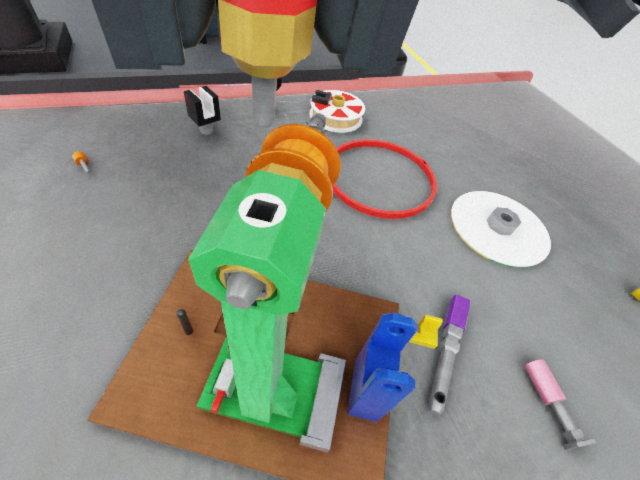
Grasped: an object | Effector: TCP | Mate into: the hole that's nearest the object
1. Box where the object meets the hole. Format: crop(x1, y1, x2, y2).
crop(100, 0, 420, 320)
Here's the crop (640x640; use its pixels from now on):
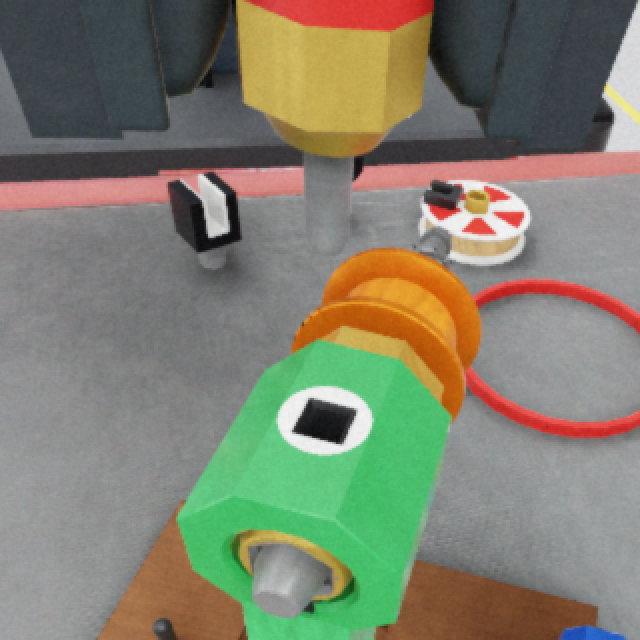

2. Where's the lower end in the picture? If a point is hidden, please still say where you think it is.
(326, 248)

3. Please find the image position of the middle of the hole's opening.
(325, 419)

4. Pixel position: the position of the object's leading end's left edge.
(306, 247)

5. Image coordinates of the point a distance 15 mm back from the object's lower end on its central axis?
(329, 111)

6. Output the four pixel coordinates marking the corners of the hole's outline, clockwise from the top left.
(310, 397), (355, 409), (340, 442), (293, 430)

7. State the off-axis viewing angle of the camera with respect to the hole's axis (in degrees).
44

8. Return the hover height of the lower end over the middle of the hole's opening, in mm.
25.0

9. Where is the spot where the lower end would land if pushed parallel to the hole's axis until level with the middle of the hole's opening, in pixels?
(328, 405)

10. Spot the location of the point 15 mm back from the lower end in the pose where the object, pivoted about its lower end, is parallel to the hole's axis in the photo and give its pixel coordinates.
(325, 109)

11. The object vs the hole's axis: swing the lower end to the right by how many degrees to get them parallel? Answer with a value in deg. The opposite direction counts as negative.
1

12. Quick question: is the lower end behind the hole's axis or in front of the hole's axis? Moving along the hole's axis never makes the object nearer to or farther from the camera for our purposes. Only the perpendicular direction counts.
behind

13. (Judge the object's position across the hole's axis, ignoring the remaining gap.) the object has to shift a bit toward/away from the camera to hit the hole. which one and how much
toward, 2.7 mm

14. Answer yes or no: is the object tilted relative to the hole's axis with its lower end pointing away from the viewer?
yes

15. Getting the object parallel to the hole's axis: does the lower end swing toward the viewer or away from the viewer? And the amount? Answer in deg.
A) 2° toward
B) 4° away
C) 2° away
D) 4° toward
A
